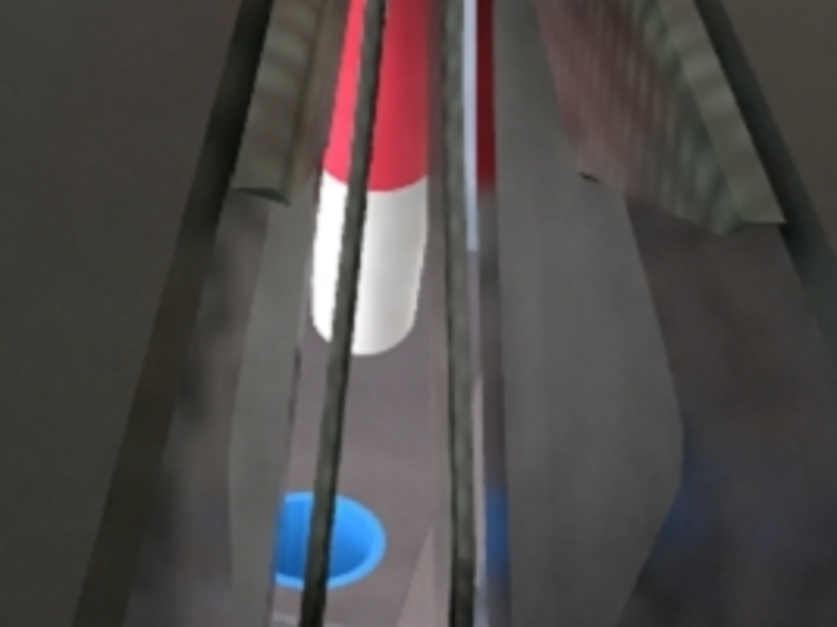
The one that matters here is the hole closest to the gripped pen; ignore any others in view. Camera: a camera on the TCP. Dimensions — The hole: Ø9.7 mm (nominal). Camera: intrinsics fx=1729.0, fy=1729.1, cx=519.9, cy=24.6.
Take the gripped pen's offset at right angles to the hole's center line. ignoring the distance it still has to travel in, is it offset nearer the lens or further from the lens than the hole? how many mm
further from the lens, 2.6 mm

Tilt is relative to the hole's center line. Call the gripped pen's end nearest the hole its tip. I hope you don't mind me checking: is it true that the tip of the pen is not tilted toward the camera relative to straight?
Yes

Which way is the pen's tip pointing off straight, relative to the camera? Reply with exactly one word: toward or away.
away

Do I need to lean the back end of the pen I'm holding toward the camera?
No.

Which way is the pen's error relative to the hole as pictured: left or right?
Right

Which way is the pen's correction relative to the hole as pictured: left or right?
Left

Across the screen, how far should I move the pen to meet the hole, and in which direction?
2.5 mm to the left
